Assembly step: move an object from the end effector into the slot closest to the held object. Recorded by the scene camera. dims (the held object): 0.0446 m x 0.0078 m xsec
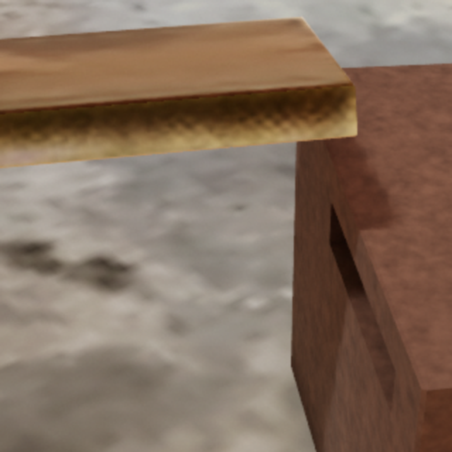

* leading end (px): (331, 71)
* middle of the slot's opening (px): (359, 301)
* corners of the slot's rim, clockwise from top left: (331, 201), (395, 371), (391, 414), (329, 243)
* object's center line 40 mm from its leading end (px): (72, 92)
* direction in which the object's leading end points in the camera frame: [0.96, -0.15, 0.24]
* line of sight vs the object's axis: 79°
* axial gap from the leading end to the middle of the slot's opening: 2 mm
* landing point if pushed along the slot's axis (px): (341, 70)
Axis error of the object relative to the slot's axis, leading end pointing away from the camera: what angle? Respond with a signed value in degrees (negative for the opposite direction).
-1
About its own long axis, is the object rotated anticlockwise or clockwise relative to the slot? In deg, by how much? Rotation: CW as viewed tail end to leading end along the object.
anticlockwise, 14°
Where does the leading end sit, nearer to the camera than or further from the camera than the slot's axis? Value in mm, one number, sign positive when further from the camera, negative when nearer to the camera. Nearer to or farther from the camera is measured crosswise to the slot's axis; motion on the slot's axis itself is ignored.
0
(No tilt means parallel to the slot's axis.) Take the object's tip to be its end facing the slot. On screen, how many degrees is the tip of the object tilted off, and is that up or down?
2°, up
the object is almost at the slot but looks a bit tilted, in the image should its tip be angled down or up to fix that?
its tip should be angled down.
